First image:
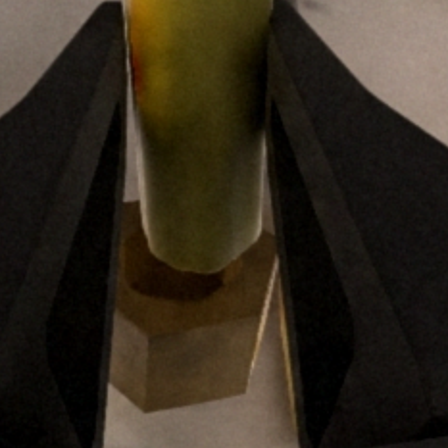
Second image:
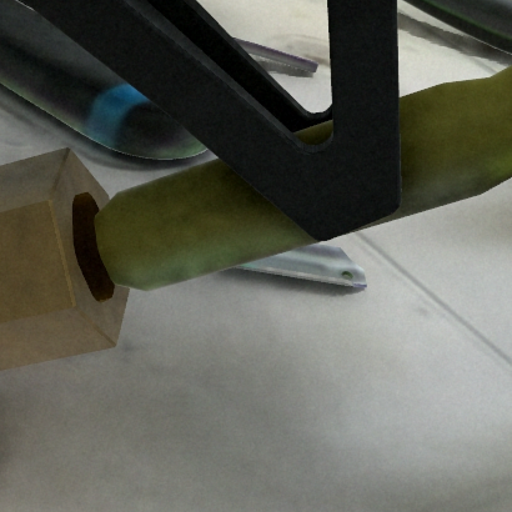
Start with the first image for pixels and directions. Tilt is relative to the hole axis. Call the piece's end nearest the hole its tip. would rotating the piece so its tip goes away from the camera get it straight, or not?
no

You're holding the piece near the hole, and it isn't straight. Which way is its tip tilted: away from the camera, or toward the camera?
away

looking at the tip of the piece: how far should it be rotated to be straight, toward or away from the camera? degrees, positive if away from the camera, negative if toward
-3.0°

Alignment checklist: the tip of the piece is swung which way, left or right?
right

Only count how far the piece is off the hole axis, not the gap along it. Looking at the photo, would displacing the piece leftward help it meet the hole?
Yes

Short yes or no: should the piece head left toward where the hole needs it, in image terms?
Yes
